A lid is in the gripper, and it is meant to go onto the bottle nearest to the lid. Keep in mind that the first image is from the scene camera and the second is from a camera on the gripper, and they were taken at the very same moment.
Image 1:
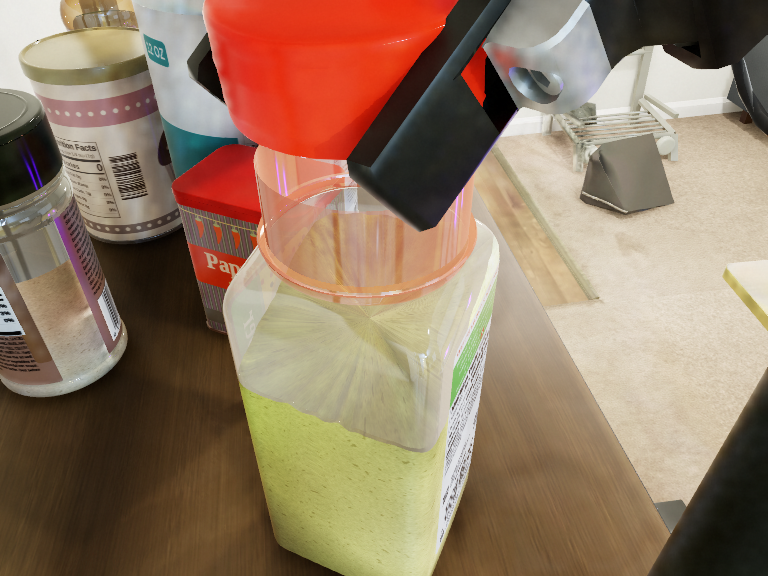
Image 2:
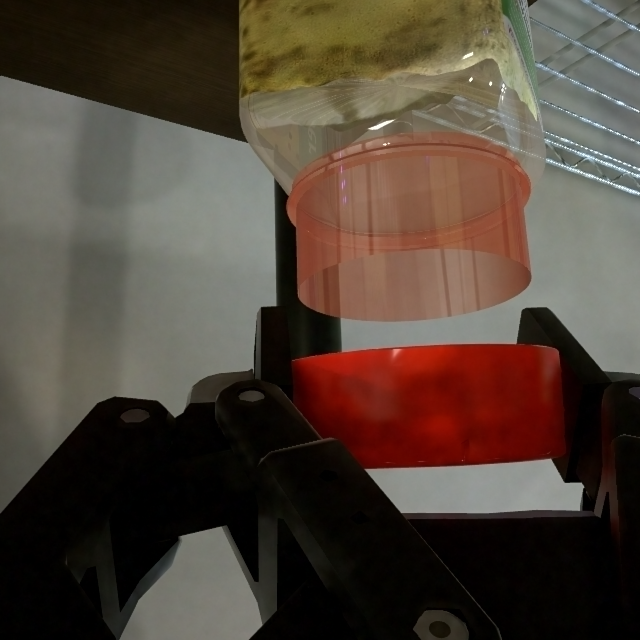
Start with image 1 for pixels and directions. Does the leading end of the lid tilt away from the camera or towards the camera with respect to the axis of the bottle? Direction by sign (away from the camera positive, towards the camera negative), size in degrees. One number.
5
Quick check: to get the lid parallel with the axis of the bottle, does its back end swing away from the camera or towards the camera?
away
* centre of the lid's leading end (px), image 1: [364, 85]
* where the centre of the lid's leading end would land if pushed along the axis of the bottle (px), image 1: [367, 222]
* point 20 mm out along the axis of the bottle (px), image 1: [365, 145]
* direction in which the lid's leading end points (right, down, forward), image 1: [0.09, 0.71, 0.70]
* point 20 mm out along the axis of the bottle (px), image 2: [413, 298]
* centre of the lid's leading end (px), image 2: [417, 360]
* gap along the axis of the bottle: 33.3 mm
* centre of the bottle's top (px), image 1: [367, 222]
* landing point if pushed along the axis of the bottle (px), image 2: [406, 209]
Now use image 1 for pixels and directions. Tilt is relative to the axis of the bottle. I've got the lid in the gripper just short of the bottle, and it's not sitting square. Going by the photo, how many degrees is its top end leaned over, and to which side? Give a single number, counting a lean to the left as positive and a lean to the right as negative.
5°
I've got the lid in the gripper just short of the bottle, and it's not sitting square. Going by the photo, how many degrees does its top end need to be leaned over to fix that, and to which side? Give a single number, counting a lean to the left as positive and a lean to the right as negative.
-5°
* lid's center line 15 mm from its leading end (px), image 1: [355, 9]
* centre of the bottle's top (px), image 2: [407, 209]
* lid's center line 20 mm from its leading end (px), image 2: [423, 459]
